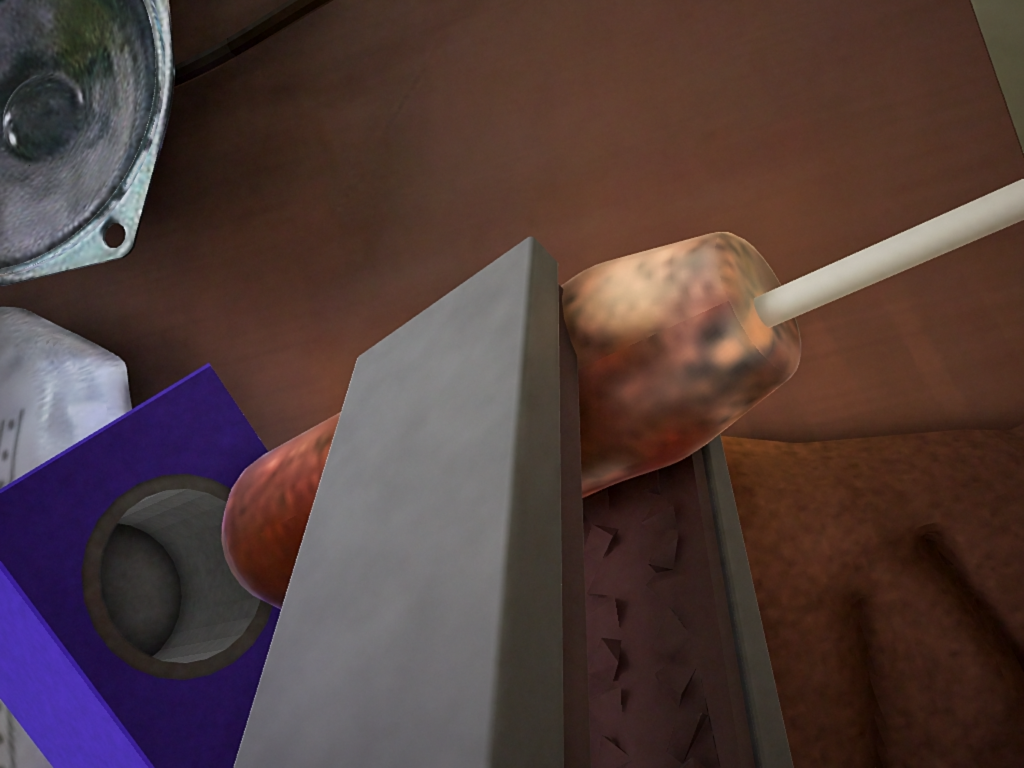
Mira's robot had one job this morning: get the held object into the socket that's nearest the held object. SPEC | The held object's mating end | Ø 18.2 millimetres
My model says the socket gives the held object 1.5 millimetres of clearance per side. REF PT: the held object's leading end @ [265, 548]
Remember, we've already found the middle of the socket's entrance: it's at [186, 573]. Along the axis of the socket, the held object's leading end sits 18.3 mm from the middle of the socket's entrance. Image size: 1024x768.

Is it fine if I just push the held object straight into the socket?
Not yet. Swing the held object's rear end 5.9 deg down in the image and 11.2 deg toward the camera, pivoting on its leading end. Then push it straight in.
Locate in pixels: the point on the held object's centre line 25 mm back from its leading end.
[423, 472]
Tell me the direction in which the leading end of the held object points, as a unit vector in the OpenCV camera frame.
[-0.76, 0.39, 0.53]
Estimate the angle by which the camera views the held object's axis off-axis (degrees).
41.5
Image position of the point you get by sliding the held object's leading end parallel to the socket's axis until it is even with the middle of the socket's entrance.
[192, 570]
